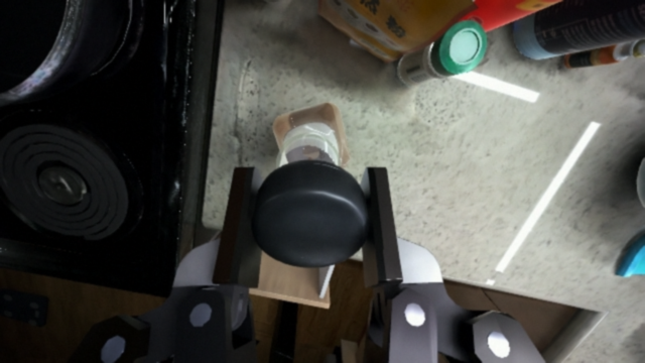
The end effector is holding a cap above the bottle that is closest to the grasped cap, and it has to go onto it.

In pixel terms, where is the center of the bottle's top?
(307, 174)
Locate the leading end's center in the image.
(311, 203)
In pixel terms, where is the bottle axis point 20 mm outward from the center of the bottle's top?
(305, 188)
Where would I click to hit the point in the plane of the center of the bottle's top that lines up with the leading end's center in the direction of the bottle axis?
(313, 175)
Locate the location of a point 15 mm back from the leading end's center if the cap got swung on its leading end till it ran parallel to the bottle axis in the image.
(310, 223)
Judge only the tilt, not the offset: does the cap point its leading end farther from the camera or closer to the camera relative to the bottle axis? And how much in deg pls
Closer, 17°
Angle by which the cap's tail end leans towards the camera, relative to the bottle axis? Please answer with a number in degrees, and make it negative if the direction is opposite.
-17
